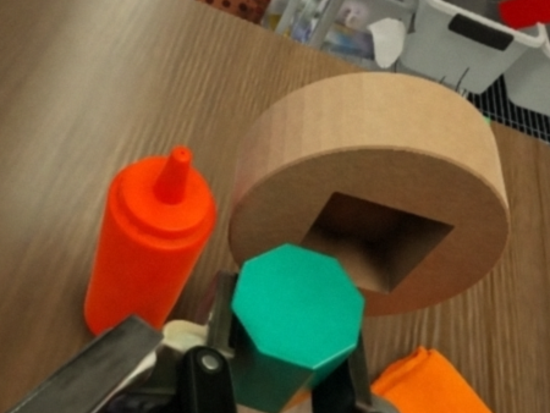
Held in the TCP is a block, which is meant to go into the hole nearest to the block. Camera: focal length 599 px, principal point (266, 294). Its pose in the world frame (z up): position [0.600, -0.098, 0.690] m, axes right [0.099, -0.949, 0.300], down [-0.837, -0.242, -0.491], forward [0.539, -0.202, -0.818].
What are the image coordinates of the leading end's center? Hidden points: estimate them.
(293, 283)
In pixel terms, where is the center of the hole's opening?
(364, 248)
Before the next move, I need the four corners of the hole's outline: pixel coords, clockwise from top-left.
(334, 190), (456, 226), (388, 294), (283, 268)
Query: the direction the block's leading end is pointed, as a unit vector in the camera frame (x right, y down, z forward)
[0.19, -0.83, 0.53]
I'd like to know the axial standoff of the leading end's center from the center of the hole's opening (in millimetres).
16 mm
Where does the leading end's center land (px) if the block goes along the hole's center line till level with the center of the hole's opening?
(295, 244)
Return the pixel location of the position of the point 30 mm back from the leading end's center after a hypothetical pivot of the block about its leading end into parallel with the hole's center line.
(288, 367)
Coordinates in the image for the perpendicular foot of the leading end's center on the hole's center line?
(365, 287)
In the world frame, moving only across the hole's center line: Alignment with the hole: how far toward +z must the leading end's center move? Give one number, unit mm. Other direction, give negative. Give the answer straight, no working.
+7
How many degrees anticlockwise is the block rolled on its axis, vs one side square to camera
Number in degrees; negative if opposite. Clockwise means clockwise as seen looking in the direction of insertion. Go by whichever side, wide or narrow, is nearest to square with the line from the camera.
-10
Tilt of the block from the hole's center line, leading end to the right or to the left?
Right
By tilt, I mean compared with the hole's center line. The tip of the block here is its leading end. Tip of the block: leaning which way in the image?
Right
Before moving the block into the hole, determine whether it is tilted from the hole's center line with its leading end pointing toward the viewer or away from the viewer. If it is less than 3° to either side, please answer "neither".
neither
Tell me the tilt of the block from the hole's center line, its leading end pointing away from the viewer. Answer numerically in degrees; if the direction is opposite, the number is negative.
+1
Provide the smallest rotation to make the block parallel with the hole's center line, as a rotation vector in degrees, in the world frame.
[0, 2, 7]
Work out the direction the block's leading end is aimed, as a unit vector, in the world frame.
[1.00, -0.09, 0.03]
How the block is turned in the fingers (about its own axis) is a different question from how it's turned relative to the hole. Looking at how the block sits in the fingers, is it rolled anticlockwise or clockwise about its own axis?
Anticlockwise
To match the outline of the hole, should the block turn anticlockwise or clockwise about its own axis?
Clockwise
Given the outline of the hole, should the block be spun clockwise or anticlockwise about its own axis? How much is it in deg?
Clockwise, 4°
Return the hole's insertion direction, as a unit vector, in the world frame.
[1.00, 0.03, 0.00]
